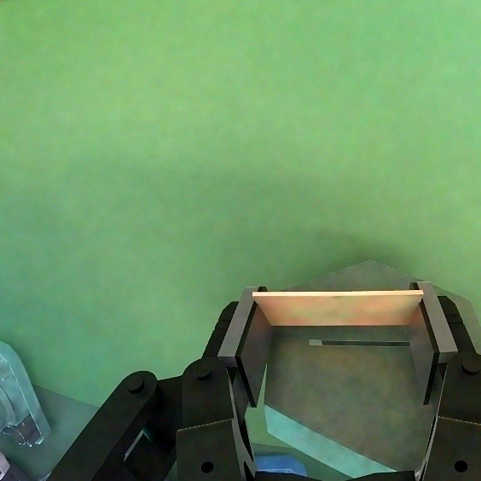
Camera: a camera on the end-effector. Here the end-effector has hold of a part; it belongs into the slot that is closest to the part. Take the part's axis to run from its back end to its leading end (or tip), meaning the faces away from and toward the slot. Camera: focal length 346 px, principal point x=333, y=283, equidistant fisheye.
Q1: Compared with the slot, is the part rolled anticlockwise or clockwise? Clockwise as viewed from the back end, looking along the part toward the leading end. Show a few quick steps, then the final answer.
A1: Across its leading end, its midline runs from x=269, y=324 to x=410, y=323
Matched to the slot, that would run from x=269, y=328 to x=410, y=318
So it's rolled about 4° clockwise
=> clockwise
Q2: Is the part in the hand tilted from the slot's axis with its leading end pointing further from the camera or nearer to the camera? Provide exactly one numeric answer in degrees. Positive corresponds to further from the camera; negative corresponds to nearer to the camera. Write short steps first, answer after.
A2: Leading end at x=339, y=324
20 mm back along its center line: x=334, y=301
If it were straight, that would be at x=346, y=283
The difference has a component of 17.0 px nearer to the camera
At about 2.22 px/mm, that's 17.0 / 2.22 = 7.7 mm
Its back end leans asin(7.7 / 20) = 23° that way, so its leading end points further from the camera
=> 23
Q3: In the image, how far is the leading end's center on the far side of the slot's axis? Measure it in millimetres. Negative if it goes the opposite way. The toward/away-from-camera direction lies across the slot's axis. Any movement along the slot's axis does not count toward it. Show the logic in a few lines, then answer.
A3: Leading end at x=339, y=324, slot at x=388, y=343
Gap along the axis ≈ 11.7 mm
Pushed straight in, it lands at x=335, y=344
Its miss has a component of 13.9 px nearer to the camera
Scale that way ≈ 1.99 px/mm
Offset = 13.9 / 1.99 = 7.0 mm
=> -7.0
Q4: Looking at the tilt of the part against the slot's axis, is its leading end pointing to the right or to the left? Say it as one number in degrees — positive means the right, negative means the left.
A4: 5
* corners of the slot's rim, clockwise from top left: x=321, y=340, x=447, y=341, x=449, y=346, x=321, y=344
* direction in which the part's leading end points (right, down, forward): [0.08, 0.46, 0.89]
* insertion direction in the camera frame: [-0.11, 0.73, 0.67]
